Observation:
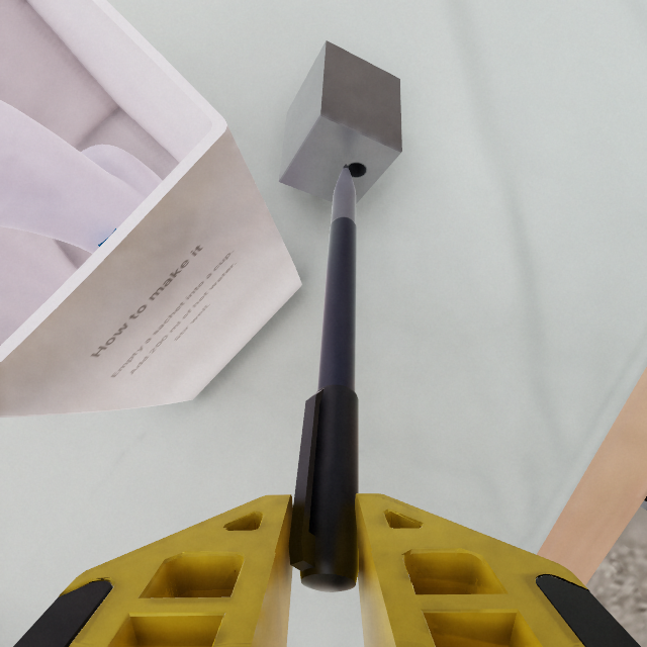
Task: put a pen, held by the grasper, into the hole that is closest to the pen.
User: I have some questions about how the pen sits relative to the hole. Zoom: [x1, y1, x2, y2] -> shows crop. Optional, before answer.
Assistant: [240, 120, 390, 270]
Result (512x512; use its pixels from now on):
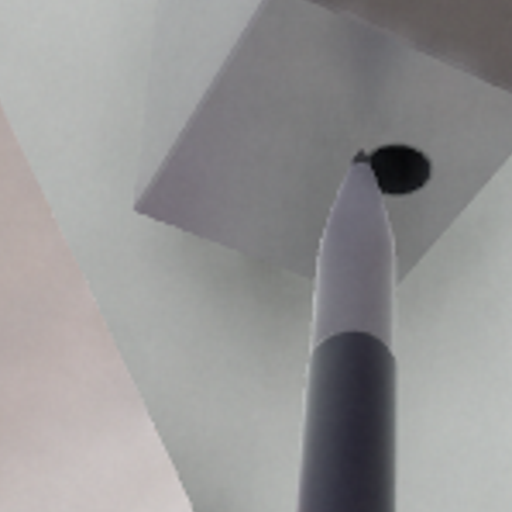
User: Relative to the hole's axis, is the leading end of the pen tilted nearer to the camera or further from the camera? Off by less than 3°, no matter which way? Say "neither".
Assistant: further
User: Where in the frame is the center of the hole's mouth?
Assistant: [396, 170]
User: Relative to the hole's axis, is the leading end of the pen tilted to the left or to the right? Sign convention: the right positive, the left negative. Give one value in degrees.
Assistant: 0
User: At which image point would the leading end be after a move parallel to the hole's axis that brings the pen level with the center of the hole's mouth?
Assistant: [362, 133]
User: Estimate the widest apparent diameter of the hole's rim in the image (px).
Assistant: 67
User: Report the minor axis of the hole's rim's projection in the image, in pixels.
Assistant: 49
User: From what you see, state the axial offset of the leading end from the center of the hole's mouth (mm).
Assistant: 3
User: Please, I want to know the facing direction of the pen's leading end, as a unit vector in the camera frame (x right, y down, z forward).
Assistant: [0.06, -0.71, 0.70]
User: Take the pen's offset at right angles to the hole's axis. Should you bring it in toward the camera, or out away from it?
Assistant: Out away from it
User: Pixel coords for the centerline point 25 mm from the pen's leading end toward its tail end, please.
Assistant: [355, 274]
